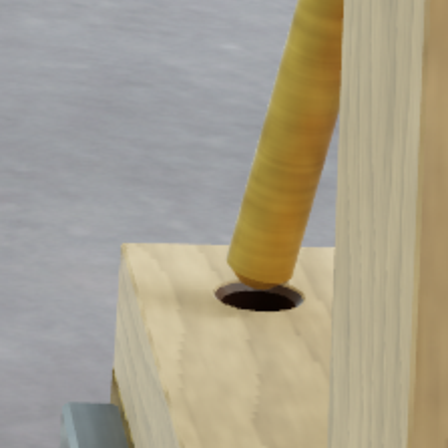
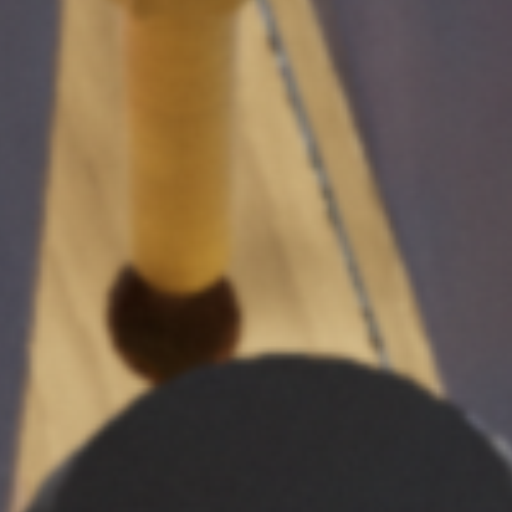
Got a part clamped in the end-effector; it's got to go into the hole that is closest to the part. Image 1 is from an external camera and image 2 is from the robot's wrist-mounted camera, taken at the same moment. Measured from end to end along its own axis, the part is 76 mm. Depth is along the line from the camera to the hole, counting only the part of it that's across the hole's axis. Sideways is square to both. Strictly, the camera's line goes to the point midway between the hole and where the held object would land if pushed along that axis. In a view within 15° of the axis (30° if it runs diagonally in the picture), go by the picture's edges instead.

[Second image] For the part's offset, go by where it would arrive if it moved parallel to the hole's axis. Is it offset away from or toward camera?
Away
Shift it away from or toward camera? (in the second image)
Toward
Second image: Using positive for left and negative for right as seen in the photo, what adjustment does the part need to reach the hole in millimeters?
-1.6 mm
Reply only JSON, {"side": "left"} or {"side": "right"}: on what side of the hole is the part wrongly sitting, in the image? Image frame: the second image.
{"side": "left"}
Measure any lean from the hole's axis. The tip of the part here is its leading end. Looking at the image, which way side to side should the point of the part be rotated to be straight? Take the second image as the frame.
Left
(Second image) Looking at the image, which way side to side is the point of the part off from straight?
Right
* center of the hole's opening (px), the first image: (259, 295)
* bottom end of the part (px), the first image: (255, 280)
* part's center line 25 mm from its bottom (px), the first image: (328, 21)
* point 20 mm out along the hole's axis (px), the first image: (275, 77)
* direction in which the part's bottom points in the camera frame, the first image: [-0.25, 0.85, 0.45]
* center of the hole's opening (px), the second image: (174, 316)
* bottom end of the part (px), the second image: (181, 250)
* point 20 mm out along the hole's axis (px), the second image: (246, 199)
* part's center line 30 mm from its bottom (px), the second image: (179, 20)
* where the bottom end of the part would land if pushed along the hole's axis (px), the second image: (173, 263)
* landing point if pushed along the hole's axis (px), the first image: (253, 306)
